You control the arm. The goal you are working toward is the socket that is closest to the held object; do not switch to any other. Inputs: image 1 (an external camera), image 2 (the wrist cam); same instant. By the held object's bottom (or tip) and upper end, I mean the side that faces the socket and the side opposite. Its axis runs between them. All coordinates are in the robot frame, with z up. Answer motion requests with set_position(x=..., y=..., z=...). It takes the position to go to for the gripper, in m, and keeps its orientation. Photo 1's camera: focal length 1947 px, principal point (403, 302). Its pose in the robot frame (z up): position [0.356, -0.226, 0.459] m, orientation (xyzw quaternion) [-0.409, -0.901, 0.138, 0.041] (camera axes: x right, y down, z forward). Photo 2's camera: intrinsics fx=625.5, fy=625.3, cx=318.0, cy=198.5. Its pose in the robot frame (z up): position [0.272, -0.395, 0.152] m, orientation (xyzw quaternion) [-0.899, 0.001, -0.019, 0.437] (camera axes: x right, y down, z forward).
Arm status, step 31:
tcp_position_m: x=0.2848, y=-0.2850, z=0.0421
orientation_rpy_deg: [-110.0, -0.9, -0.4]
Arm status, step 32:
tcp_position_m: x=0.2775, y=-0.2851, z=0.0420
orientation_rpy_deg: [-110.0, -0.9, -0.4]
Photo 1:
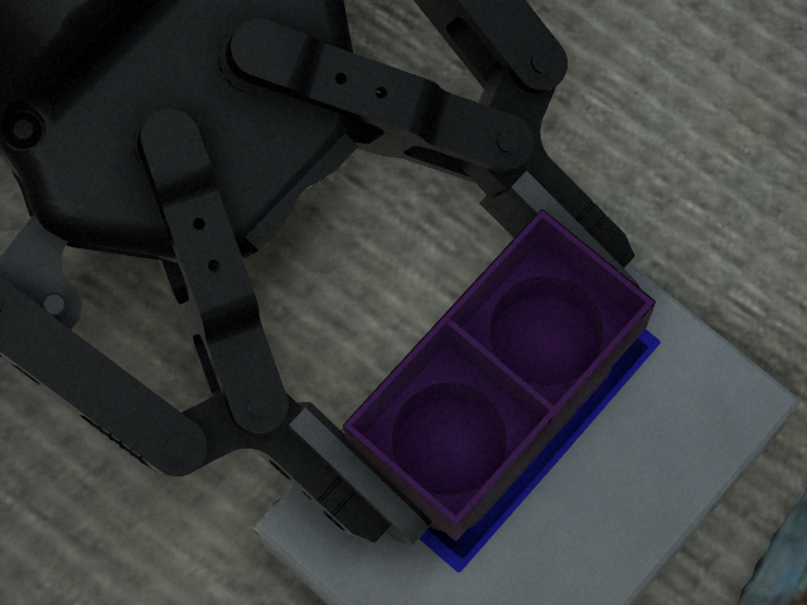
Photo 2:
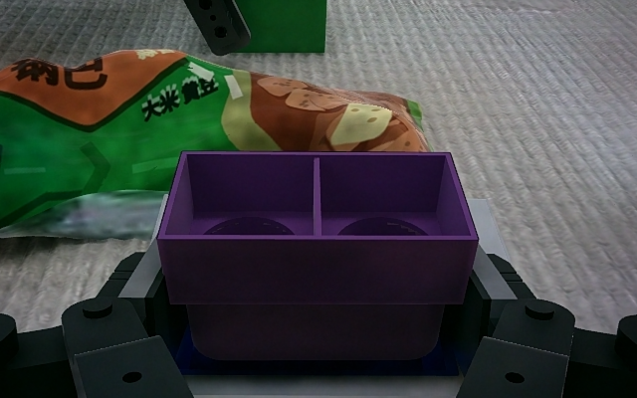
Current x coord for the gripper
0.2775 m
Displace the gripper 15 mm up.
set_position(x=0.2775, y=-0.2851, z=0.0570)
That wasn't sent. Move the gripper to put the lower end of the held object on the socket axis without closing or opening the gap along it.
set_position(x=0.2760, y=-0.2846, z=0.0420)
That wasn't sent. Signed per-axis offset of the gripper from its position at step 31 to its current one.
x=-0.0073, y=-0.0001, z=-0.0001
